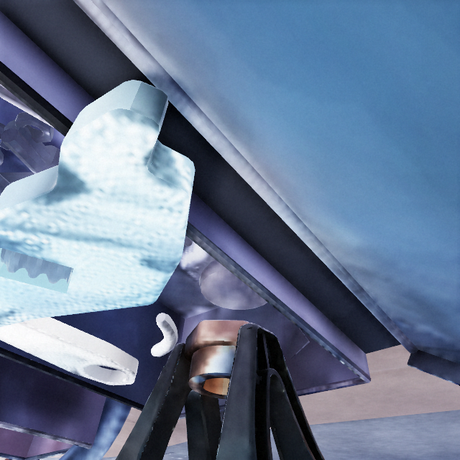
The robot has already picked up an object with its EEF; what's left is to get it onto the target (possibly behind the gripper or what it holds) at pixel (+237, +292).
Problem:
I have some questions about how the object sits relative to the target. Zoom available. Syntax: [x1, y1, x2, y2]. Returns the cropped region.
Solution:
[110, 180, 390, 460]
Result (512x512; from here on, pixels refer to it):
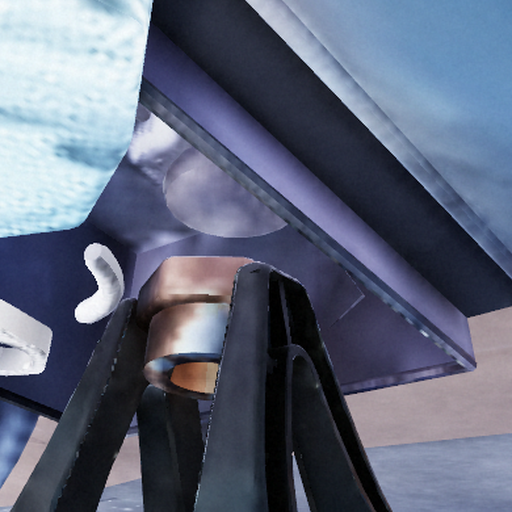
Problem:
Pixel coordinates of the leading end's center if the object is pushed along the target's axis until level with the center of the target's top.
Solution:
(224, 171)
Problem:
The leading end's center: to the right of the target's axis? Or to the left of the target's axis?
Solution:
Left
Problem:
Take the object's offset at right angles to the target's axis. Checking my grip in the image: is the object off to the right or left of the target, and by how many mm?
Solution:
Left, 2 mm
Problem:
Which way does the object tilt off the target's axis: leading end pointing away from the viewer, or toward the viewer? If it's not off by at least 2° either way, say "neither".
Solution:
neither
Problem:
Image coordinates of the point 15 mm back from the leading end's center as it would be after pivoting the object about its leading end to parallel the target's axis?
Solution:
(210, 372)
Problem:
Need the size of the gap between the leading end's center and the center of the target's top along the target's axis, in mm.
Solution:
26 mm
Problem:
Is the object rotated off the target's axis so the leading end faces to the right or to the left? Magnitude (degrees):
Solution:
Right, 1°
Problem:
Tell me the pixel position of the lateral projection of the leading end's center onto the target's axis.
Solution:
(226, 319)
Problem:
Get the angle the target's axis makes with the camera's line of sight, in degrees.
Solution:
57°
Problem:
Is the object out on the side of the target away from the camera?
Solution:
No
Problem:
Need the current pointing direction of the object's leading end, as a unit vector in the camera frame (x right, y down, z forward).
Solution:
[0.07, -0.74, 0.67]
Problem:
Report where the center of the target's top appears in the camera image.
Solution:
(232, 206)
